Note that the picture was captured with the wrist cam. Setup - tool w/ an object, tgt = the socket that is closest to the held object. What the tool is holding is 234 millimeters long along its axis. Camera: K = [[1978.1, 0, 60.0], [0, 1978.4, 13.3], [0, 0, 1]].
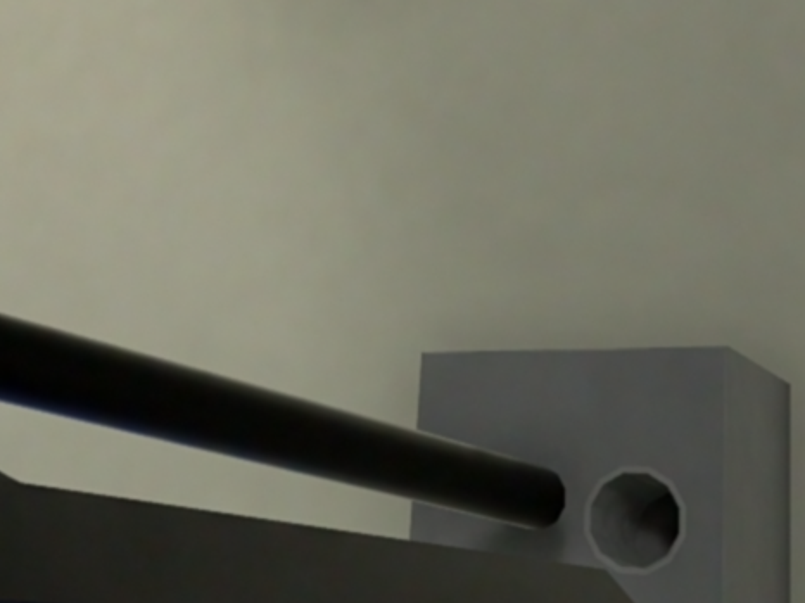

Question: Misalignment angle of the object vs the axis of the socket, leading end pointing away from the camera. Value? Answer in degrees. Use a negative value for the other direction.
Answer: -4

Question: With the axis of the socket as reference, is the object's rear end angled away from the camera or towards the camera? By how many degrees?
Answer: away, 4°

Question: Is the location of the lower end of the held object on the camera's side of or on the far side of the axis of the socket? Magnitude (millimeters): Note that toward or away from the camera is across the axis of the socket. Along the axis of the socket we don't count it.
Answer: far side, 9.1 mm

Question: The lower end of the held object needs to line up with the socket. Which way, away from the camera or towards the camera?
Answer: towards

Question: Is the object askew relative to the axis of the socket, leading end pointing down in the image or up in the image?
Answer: up

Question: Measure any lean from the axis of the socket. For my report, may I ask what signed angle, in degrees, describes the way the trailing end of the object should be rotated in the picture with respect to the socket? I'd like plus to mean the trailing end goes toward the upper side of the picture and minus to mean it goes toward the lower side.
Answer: +4°

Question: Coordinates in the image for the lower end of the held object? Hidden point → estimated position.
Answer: [537, 497]

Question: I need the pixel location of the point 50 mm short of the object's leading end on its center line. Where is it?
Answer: [319, 440]

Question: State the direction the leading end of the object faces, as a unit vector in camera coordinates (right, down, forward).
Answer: [0.69, 0.30, 0.66]

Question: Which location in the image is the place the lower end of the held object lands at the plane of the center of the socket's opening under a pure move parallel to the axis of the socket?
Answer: [571, 510]

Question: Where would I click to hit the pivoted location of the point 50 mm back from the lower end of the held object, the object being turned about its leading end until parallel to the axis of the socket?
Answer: [352, 423]
